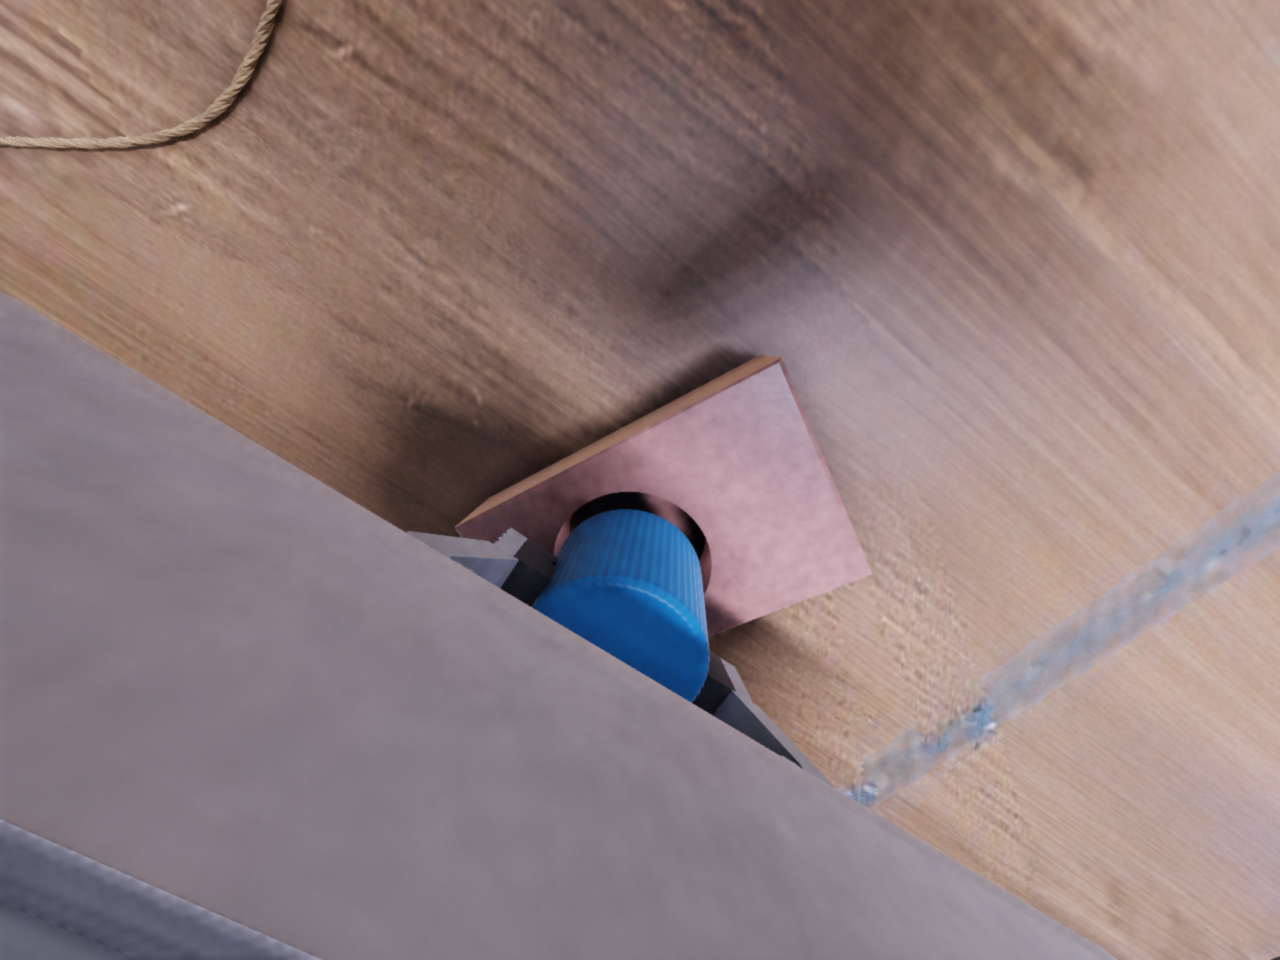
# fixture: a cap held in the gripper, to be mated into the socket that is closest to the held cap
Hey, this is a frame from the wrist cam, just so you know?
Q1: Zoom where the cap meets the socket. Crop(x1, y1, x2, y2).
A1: crop(460, 420, 750, 710)
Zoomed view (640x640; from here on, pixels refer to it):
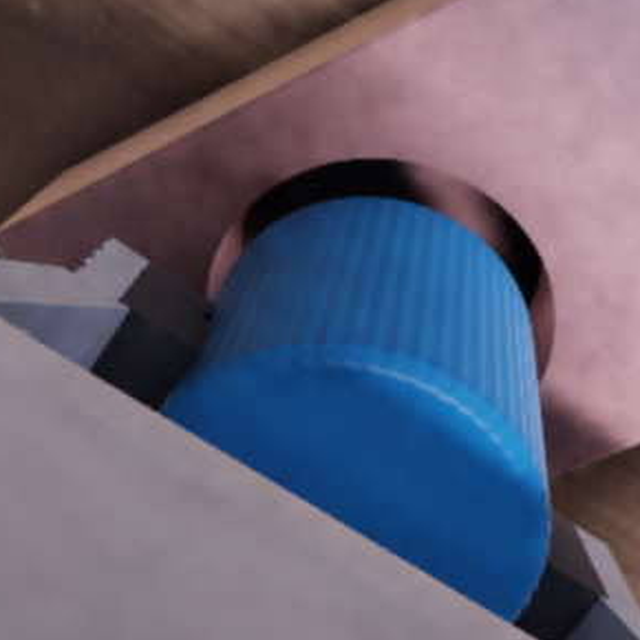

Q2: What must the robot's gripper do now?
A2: Move the cap 1.9 mm to the near side. Then push it straight in.

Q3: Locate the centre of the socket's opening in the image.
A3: [378, 322]

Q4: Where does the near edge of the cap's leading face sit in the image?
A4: [396, 199]

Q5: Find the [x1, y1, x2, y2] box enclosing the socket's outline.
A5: [206, 158, 555, 467]

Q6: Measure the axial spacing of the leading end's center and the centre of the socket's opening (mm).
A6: 2.1 mm

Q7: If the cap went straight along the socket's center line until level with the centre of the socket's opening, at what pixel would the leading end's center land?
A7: [373, 334]

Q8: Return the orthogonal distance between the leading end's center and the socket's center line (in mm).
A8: 2.0 mm
